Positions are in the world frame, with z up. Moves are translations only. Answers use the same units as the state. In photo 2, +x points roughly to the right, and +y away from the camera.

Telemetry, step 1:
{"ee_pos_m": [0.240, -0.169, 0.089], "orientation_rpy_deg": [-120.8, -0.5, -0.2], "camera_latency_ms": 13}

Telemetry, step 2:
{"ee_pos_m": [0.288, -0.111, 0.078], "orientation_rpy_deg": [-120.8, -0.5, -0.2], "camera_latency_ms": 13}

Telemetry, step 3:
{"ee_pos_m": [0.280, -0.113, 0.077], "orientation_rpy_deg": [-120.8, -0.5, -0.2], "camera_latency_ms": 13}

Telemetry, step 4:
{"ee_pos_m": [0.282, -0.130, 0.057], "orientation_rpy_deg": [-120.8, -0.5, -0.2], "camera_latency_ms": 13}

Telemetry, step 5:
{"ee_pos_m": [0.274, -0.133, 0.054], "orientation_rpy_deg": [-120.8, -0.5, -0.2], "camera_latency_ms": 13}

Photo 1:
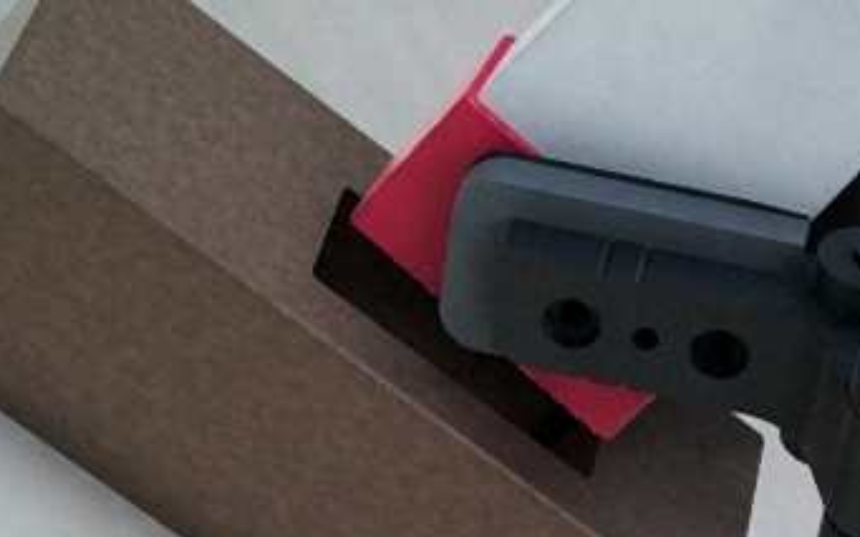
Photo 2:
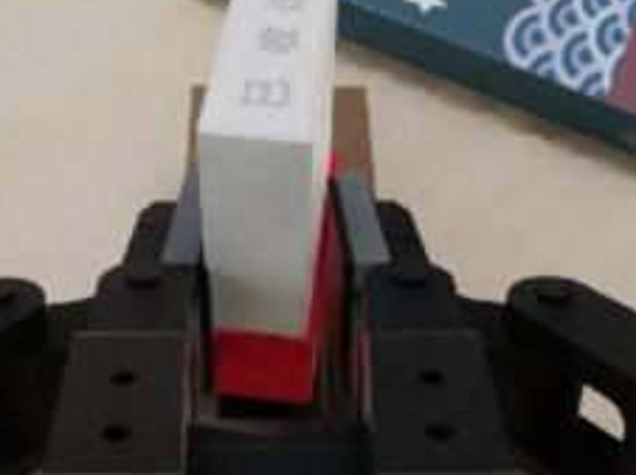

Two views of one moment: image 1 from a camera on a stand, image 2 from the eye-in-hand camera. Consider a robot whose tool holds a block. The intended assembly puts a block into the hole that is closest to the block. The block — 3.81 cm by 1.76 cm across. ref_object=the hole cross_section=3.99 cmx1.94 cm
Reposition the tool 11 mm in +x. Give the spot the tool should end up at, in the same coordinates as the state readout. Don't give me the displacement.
[0.285, -0.133, 0.054]
